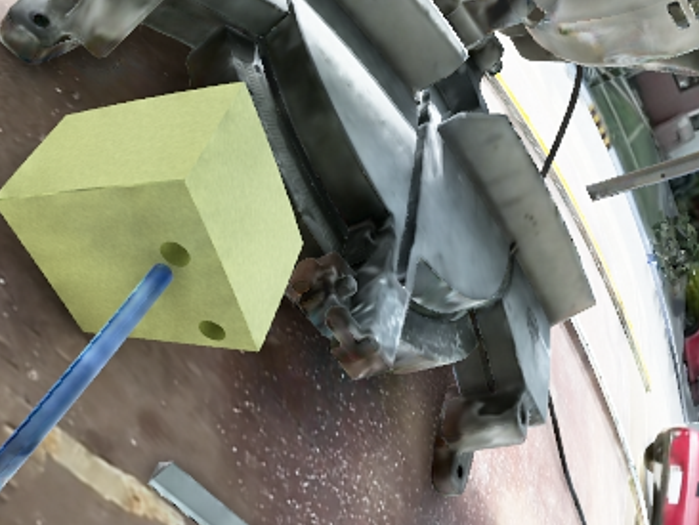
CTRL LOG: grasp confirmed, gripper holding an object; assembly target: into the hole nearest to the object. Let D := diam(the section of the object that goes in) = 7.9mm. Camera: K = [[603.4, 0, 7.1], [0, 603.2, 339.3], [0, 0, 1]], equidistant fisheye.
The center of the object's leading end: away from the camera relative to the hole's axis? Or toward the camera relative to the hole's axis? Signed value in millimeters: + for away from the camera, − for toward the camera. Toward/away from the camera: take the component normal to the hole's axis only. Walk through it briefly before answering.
Leading end at (165, 270), hole at (175, 254)
Gap along the axis ≈ 3.2 mm
Pushed straight in, it lands at (168, 263)
Its miss has a component of 11.1 px away from the camera
Scale that way ≈ 1.8 px/mm
Offset = 11.1 / 1.8 = 6.2 mm
Final answer: 6.2
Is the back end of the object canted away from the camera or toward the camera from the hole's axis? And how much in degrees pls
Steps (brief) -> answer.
If it were straight, the object would be seen about 54° from end-on
It's seen about 56° from end-on
Its back end leans 56 - 54 = 2° away from the camera, so its leading end points toward the camera
Final answer: Away, 2°
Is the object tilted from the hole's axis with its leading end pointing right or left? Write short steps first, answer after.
Leading end at (165, 270)
50 mm back along its center line: (77, 377)
If it were straight, that would be at (95, 386)
The difference has a component of 20.3 px left
At about 3.31 px/mm, that's 20.3 / 3.31 = 6.1 mm
Its back end leans asin(6.1 / 50) = 7° that way, so its leading end points right
Final answer: Right
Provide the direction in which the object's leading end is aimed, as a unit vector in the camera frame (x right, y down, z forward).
[0.64, -0.70, 0.32]
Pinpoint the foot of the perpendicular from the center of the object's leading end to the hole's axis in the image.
(171, 260)
